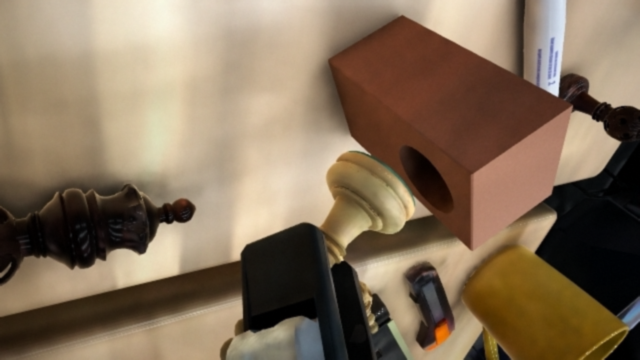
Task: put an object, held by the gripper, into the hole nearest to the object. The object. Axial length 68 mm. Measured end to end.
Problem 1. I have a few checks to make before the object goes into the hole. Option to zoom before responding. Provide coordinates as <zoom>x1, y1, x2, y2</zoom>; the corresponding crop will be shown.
<zoom>240, 30, 530, 320</zoom>
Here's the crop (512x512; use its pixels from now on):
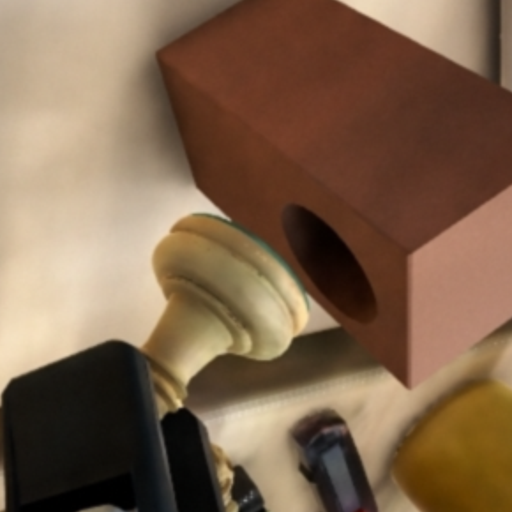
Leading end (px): (243, 268)
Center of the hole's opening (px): (326, 263)
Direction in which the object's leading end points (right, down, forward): [0.64, -0.70, 0.31]
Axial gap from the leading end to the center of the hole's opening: 20 mm
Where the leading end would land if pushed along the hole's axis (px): (332, 208)

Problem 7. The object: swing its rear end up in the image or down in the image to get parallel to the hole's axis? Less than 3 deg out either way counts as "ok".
Up

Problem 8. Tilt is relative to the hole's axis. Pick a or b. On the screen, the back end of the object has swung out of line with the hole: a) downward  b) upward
a

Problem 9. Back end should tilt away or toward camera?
away

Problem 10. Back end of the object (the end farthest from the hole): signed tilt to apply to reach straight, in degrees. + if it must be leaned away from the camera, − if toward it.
9°

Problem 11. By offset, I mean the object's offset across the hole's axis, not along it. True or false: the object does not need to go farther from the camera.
False

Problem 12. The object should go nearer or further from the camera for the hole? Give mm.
Further, 19 mm.
